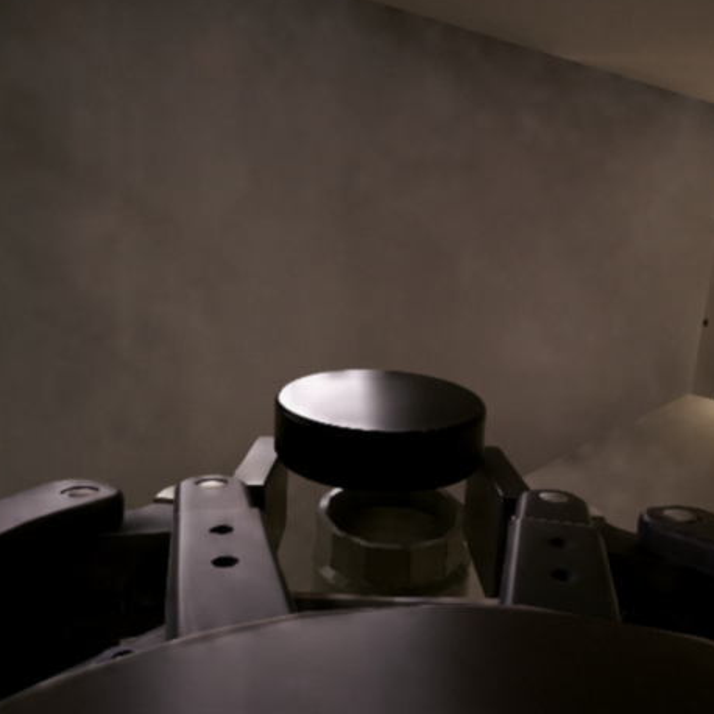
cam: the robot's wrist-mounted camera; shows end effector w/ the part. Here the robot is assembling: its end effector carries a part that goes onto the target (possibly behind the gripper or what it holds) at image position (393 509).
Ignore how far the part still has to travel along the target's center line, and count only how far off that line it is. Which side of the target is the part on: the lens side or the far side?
the lens side
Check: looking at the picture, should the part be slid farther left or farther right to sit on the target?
Farther right
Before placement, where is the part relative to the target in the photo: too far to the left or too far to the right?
It's too far to the left.
